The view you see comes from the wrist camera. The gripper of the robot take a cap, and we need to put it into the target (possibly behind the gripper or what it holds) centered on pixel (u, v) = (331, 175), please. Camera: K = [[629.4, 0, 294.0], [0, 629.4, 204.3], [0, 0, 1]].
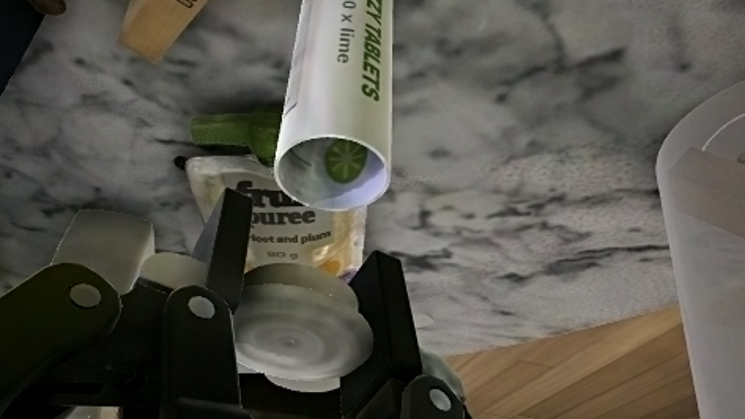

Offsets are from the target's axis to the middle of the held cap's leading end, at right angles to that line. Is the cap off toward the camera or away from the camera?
away from the camera

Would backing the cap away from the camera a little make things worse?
Yes

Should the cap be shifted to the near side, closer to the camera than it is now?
Yes

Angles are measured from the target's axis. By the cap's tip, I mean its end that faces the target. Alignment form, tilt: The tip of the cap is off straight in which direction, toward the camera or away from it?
The tip is off straight by 4° away from the camera.

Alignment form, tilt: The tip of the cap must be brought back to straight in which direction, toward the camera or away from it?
The tip must be brought back 4° toward the camera.

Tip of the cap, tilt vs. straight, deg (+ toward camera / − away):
-4°

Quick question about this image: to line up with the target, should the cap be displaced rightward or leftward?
It should be displaced rightward.

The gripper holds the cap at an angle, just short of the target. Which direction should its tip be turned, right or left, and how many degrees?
Left, 3 degrees
